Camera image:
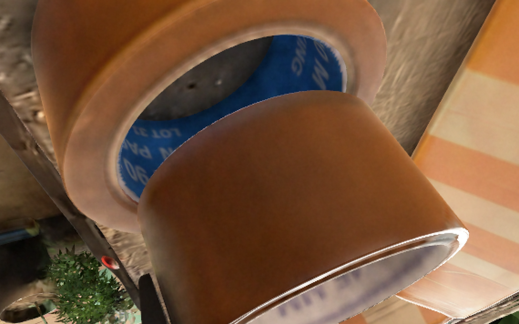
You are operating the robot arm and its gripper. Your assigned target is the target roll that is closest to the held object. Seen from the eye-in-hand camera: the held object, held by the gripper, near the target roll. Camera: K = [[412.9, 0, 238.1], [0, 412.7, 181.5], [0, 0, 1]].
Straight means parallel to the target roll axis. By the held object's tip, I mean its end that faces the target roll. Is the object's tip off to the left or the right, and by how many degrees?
The right, 3°
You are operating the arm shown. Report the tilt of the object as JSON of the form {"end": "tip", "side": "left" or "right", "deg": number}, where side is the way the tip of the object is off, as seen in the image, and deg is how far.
{"end": "tip", "side": "right", "deg": 3}
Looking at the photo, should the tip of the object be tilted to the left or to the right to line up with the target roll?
To the left.
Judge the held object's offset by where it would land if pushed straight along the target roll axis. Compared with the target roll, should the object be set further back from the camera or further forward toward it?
Further forward
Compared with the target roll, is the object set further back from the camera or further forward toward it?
Further back
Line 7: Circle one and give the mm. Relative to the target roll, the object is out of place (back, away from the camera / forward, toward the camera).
Back, away from the camera, 20 mm
